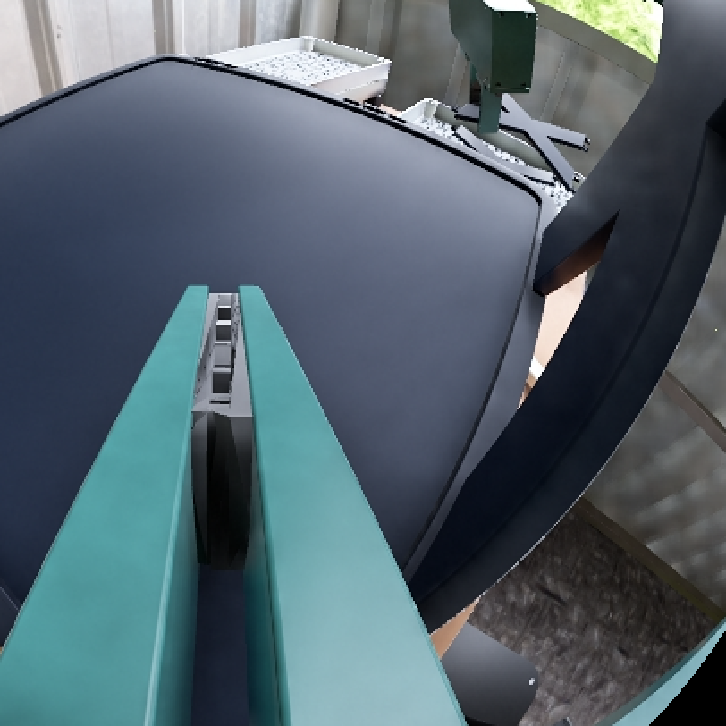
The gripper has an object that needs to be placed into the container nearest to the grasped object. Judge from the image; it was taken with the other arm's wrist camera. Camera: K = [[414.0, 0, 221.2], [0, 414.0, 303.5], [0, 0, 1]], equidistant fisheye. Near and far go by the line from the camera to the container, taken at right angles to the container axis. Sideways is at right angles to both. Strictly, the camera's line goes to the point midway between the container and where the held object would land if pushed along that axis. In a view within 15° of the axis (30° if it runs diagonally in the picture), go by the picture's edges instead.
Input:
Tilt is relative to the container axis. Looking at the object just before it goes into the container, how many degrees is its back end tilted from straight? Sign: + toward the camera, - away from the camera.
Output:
+11°
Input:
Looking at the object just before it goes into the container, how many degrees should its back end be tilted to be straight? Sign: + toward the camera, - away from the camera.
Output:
-11°
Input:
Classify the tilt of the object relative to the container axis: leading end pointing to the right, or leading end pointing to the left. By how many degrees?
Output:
Left, 3 degrees
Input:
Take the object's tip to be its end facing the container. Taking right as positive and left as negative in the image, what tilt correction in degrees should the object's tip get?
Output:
3°
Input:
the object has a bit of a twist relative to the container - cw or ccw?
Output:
cw
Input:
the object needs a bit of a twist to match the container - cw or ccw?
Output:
ccw
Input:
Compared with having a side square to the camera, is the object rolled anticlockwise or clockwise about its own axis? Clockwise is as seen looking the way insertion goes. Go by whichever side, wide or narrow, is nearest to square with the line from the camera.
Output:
Clockwise
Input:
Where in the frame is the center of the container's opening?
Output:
(504, 153)
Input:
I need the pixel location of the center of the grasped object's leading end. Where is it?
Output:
(526, 128)
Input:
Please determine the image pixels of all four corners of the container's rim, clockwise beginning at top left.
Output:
(386, 124), (428, 98), (594, 185), (596, 238)
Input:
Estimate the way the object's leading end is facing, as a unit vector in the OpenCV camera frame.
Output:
[0.09, 0.49, 0.87]
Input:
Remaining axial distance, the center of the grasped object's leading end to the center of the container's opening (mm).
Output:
Unclear from this far: roughly 0 to 53 mm. A closer look would settle it.
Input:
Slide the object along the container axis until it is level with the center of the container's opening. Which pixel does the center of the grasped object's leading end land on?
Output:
(514, 157)
